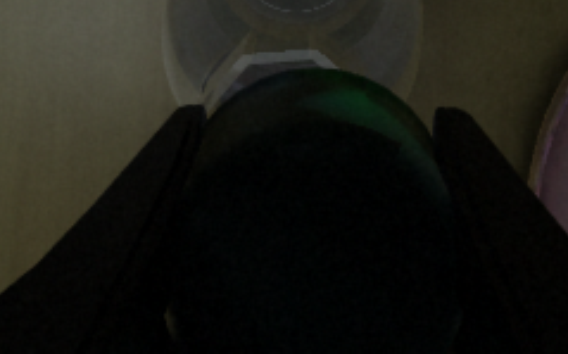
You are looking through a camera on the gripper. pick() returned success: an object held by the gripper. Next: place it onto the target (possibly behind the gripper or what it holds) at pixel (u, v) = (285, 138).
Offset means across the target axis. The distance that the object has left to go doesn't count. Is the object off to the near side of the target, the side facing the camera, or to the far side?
far

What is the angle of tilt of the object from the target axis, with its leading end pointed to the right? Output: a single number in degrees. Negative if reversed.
0

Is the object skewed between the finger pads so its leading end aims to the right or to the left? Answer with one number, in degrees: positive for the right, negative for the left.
-1

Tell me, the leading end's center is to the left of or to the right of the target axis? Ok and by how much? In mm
3.6 mm right

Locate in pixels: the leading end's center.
[313, 201]

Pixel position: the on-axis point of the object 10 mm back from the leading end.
[314, 241]

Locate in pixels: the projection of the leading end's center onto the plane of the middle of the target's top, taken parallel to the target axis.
[312, 164]

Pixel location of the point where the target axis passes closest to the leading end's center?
[283, 171]

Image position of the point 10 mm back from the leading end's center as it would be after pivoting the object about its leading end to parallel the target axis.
[315, 242]
